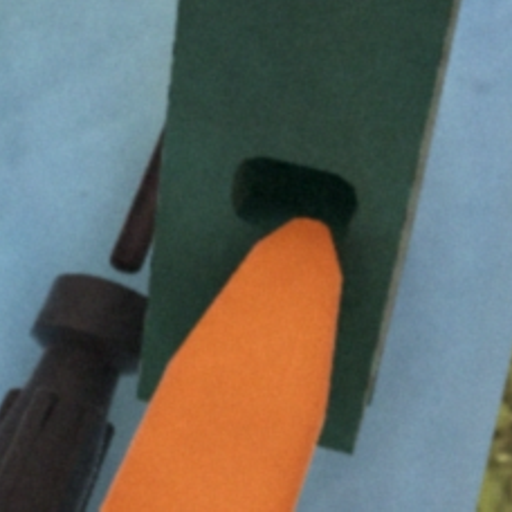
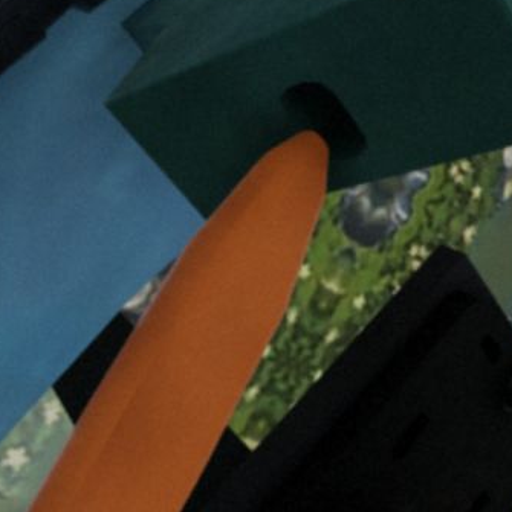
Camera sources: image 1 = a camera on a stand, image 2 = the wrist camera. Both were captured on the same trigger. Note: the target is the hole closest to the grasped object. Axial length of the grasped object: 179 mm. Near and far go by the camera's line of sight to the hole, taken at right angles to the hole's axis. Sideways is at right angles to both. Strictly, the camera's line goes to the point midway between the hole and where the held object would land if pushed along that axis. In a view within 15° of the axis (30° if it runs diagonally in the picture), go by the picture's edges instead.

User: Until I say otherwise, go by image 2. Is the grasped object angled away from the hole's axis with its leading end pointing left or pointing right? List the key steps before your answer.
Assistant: Leading end at (312, 143)
50 mm back along its center line: (156, 417)
If it were straight, that would be at (181, 417)
The difference has a component of 22.8 px left
At about 8.21 px/mm, that's 22.8 / 8.21 = 2.8 mm
Its rear end leans asin(2.8 / 50) = 3° that way, so its leading end points right
Answer: right

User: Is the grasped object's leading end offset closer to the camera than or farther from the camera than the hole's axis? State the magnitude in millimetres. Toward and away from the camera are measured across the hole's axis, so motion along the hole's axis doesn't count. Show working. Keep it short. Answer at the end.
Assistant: Image 2: leading end at (312, 143), hole at (323, 122)
Image 1: leading end at (309, 235), hole at (293, 200)
Let g be the gap along the axis, d the offset away from image 2's camera, and s the offset to the right in image 2
s ≈ -0.2 mm
In image 2 it looks 3.9 mm out along the axis: 0.71 g + 0.71 d = 3.9
In image 1 it looks 3.7 mm across the axis (right is positive): 0.78 d + 0.63 s = 3.7
Solving: g = 0.6 mm, d = 4.9 mm
Answer: farther, 4.9 mm

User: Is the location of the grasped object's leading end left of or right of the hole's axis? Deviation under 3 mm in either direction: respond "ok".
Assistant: ok

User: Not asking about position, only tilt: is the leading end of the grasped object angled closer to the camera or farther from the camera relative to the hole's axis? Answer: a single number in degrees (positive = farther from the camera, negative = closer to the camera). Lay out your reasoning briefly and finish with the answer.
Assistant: If it were straight, the grasped object would be seen about 47° from end-on
It's seen about 51° from end-on
Its rear end leans 51 - 47 = 4° farther from the camera, so its leading end points closer to the camera
Answer: -4
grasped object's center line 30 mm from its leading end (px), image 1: (241, 406)
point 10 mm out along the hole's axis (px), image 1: (273, 241)
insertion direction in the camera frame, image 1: [0.15, -0.41, 0.90]
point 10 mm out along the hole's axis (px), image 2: (303, 164)
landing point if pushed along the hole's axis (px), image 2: (313, 140)
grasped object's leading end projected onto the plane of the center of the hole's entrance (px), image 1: (310, 232)

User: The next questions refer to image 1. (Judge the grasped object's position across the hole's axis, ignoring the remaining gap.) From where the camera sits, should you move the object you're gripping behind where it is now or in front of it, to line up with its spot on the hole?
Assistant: In front

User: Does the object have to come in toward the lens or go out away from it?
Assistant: in

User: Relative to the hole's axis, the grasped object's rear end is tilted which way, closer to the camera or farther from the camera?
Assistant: farther
